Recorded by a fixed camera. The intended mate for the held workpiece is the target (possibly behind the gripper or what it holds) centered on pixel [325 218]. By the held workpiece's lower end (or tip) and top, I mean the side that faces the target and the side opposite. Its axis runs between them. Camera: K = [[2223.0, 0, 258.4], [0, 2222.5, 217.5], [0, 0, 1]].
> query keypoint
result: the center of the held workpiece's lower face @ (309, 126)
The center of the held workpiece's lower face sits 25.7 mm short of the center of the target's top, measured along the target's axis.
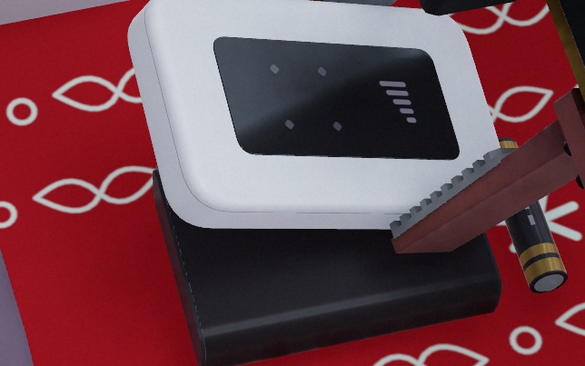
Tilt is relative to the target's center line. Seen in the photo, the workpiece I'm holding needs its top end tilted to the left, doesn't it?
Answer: Yes
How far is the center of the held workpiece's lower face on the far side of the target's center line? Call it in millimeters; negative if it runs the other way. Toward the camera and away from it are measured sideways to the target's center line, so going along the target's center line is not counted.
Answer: 10
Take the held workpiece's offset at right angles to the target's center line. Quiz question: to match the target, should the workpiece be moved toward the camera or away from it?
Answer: Toward it
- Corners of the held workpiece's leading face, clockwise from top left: (116, 14), (430, 35), (490, 232), (169, 230)
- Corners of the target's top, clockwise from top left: (152, 164), (443, 108), (502, 274), (198, 336)
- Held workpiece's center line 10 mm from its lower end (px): (330, 107)
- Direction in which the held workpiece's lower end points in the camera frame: [-0.50, 0.43, 0.75]
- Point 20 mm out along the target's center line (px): (329, 175)
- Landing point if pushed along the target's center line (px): (304, 183)
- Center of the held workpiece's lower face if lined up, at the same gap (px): (331, 162)
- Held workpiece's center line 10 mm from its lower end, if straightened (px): (311, 103)
